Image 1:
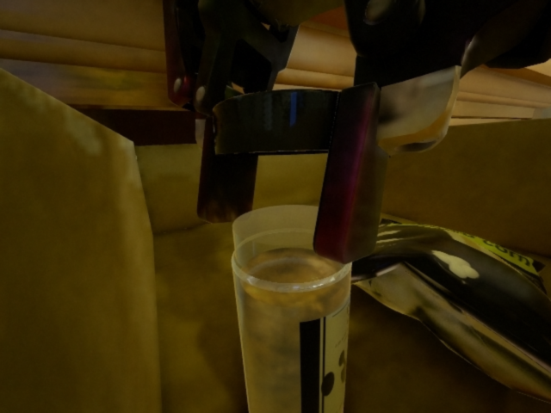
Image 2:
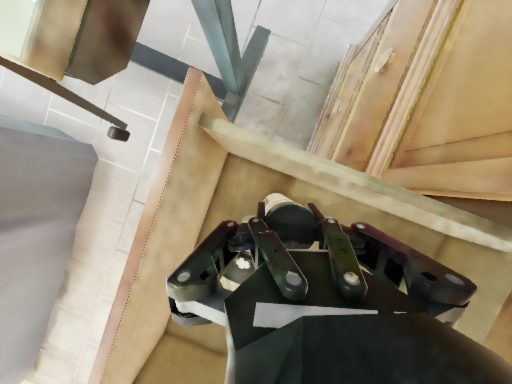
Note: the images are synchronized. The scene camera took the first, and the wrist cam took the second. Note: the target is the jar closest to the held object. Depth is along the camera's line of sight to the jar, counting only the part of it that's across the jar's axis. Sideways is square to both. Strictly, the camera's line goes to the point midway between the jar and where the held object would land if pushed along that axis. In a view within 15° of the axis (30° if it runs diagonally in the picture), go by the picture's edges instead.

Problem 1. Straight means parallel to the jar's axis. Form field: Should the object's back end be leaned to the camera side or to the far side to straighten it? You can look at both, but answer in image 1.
The back end should be leaned 5° to the camera side.
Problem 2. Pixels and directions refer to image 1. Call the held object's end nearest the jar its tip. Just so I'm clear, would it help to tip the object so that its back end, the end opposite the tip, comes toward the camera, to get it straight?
Yes
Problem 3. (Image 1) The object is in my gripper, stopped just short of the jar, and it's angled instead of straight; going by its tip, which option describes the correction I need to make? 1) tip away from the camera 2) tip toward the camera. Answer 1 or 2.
1
